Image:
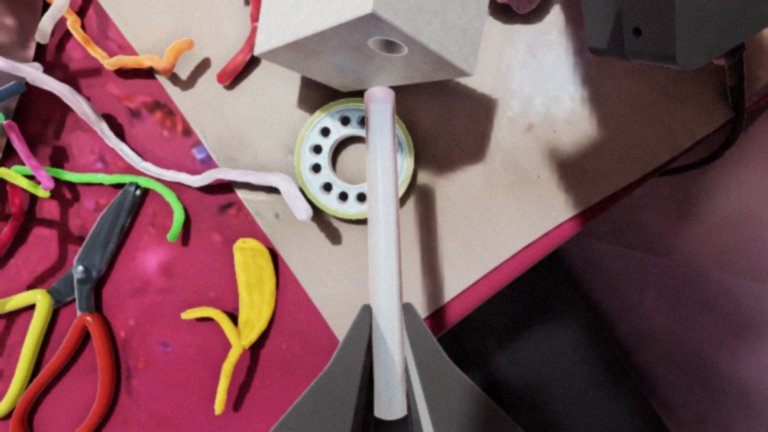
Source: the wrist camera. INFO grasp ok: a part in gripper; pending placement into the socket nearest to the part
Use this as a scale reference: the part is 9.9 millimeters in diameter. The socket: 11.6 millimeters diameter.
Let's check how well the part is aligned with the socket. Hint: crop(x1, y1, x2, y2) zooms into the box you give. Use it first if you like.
crop(260, 10, 470, 220)
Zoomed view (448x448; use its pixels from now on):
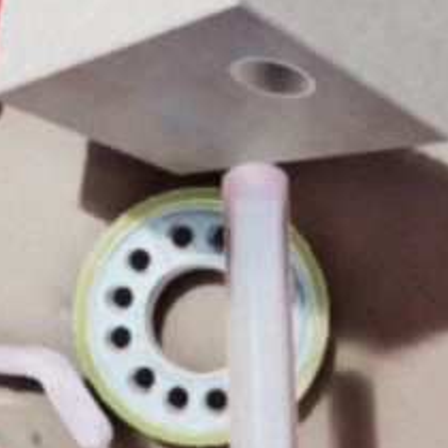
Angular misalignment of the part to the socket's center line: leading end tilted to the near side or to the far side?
Far side
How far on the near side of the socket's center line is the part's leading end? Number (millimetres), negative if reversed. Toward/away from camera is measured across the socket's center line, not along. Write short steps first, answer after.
Leading end at (255, 180), socket at (272, 78)
Gap along the axis ≈ 13.7 mm
Pushed straight in, it lands at (271, 89)
Its miss has a component of 10.9 px to the far side
Scale that way ≈ 2.57 px/mm
Offset = 10.9 / 2.57 = 4.2 mm
So: -4.2
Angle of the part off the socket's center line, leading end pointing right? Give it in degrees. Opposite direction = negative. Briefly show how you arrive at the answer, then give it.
Leading end at (255, 180)
30 mm back along its center line: (261, 368)
If it were straight, that would be at (219, 371)
The difference has a component of 39.4 px right
At about 6.54 px/mm, that's 39.4 / 6.54 = 6.0 mm
Its tail end leans asin(6.0 / 30) = 12° that way, so its leading end points left
So: -12
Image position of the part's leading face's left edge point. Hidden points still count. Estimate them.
(222, 179)
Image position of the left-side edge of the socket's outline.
(233, 69)
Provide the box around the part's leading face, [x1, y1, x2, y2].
[222, 163, 287, 195]
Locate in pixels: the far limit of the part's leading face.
(253, 195)
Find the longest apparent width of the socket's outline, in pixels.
79 px
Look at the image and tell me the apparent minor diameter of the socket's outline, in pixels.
31 px
